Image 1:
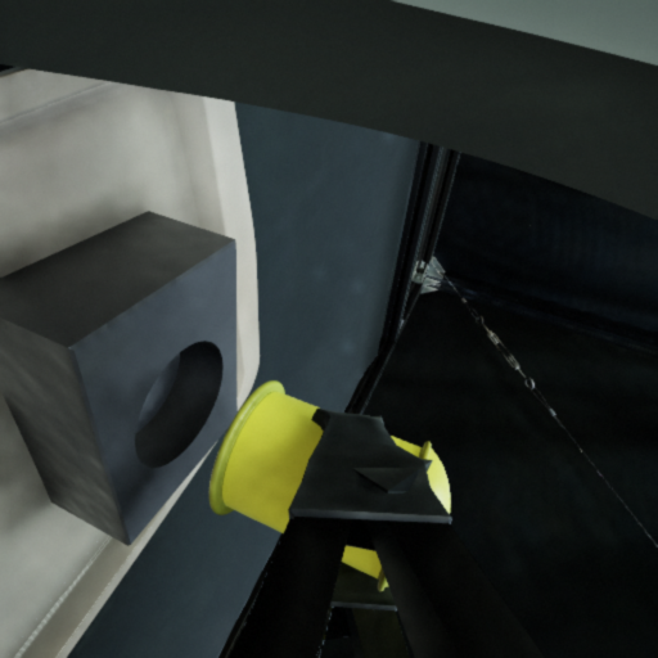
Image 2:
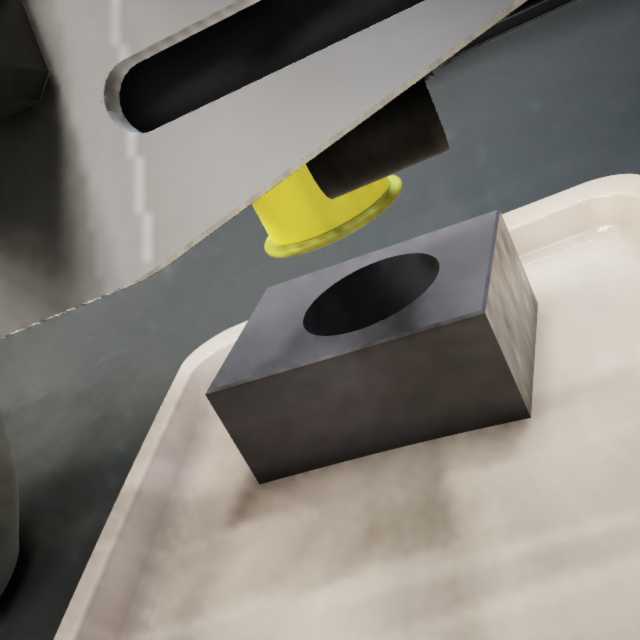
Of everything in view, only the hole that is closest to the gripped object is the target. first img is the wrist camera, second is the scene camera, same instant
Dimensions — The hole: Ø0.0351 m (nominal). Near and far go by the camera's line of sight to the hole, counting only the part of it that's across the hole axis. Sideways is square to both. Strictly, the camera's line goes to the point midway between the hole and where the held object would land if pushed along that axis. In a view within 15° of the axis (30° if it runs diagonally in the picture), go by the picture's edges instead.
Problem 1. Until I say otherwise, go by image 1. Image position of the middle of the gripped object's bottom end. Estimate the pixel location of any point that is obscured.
(248, 444)

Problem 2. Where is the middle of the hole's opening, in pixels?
(184, 403)

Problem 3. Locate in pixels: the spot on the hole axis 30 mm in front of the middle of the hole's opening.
(285, 449)

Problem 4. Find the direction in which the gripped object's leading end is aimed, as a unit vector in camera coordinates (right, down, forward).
[-0.91, -0.31, 0.26]

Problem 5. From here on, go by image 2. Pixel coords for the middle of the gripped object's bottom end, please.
(334, 218)

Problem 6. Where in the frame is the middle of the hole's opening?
(369, 292)

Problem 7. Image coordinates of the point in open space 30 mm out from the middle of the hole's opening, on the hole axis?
(315, 180)

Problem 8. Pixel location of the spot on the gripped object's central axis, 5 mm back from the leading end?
(324, 198)

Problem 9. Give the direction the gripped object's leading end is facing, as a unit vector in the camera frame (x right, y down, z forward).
[0.45, 0.82, 0.36]

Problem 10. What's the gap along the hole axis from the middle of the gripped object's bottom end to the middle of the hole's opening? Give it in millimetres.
21 mm

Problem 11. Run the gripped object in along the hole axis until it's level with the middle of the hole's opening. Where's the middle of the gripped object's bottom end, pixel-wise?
(372, 296)

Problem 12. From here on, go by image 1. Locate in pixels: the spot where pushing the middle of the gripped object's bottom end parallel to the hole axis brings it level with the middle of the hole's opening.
(178, 412)

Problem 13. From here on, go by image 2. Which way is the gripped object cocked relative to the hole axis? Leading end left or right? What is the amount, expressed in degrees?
Right, 0.9°

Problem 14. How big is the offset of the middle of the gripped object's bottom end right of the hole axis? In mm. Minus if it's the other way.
0

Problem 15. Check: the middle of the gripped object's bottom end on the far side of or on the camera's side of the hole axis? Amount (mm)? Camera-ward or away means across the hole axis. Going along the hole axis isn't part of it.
Camera's side, 3 mm

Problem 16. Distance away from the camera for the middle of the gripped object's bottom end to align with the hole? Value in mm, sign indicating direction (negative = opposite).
3

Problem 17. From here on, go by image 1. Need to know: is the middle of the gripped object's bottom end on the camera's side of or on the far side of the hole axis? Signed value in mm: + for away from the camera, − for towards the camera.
0
